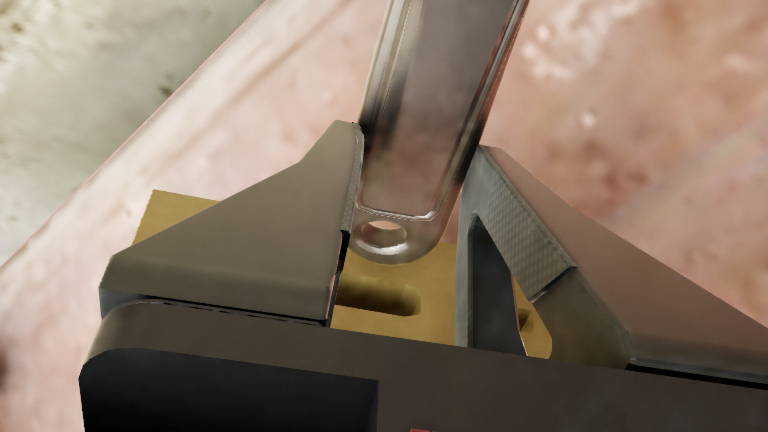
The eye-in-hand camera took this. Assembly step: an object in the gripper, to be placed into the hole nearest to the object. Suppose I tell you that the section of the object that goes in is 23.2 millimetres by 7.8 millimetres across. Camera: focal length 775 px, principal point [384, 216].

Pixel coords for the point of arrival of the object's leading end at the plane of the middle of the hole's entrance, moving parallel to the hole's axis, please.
[370, 286]
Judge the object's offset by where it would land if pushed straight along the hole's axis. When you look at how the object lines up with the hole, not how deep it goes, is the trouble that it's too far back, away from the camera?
Yes
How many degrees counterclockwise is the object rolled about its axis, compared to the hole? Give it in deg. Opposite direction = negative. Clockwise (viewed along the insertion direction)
-1
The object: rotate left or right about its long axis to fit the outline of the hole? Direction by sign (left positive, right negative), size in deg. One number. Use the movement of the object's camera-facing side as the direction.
-1
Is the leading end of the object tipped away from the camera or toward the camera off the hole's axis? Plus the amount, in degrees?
Away, 9 degrees
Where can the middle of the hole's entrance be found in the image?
[368, 293]
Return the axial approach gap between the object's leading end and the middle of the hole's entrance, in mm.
11.2 mm
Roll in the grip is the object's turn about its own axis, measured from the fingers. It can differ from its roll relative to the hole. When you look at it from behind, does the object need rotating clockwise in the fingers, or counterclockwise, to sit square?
counterclockwise
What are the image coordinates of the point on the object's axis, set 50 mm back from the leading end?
[427, 103]
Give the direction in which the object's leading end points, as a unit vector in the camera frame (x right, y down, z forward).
[-0.18, 0.59, 0.79]
